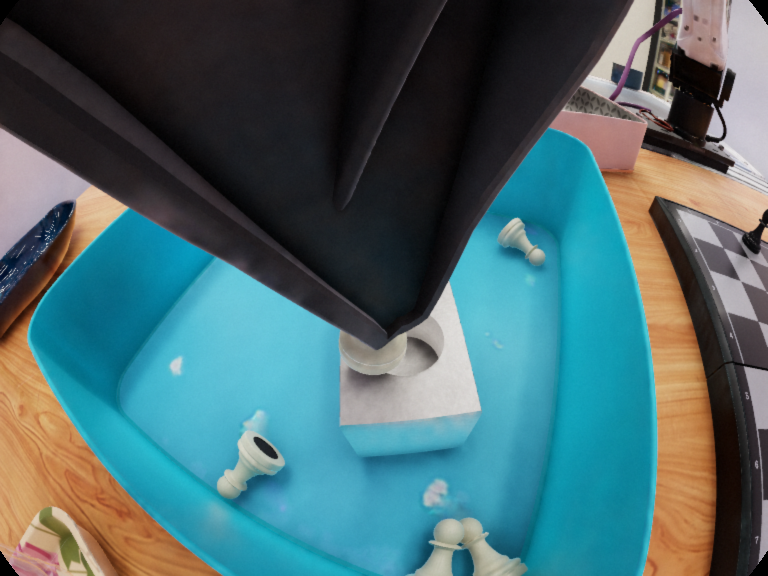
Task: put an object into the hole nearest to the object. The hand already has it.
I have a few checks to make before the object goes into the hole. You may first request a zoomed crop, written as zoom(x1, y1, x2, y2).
zoom(260, 280, 490, 510)
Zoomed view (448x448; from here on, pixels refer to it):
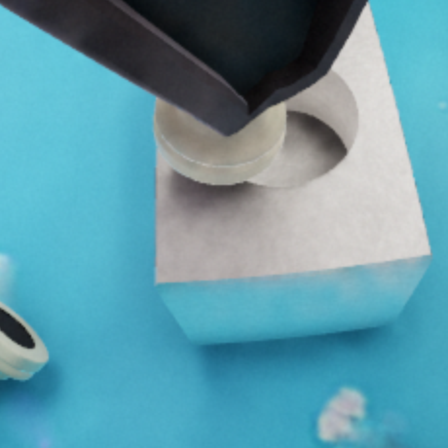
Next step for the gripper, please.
Tilt the object's top 9° left and 5° toward the camera, pivoting on its lower end. Move the object 8 mm right and 4 mm away from the camera. Then push it straight in.
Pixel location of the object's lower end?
(218, 131)
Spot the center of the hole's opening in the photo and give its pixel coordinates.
(280, 115)
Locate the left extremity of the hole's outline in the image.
(201, 123)
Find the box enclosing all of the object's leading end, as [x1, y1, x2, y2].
[153, 82, 282, 186]
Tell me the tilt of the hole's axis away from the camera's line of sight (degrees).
33
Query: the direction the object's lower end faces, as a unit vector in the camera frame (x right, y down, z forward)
[-0.09, 0.73, 0.67]
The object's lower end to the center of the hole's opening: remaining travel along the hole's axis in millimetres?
4 mm
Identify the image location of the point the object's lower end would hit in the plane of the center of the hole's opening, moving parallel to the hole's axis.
(221, 147)
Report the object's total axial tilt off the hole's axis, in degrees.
11
